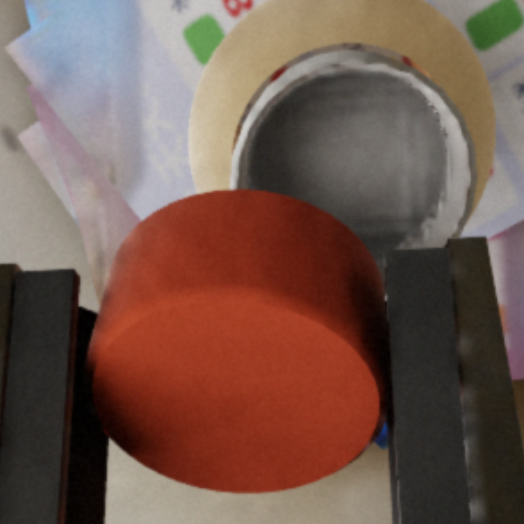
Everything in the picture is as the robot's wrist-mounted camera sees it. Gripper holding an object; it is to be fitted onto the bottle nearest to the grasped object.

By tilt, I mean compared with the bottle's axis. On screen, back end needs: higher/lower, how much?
Higher, 24°

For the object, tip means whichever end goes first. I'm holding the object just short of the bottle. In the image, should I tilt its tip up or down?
Down

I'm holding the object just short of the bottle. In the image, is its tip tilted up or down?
Up

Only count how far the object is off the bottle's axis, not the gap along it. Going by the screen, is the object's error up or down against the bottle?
The error is down on the screen.

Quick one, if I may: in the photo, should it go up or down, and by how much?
Up, 16.3 mm

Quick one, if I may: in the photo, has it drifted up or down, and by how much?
Down, 16.3 mm

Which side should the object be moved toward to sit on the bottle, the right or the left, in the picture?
right
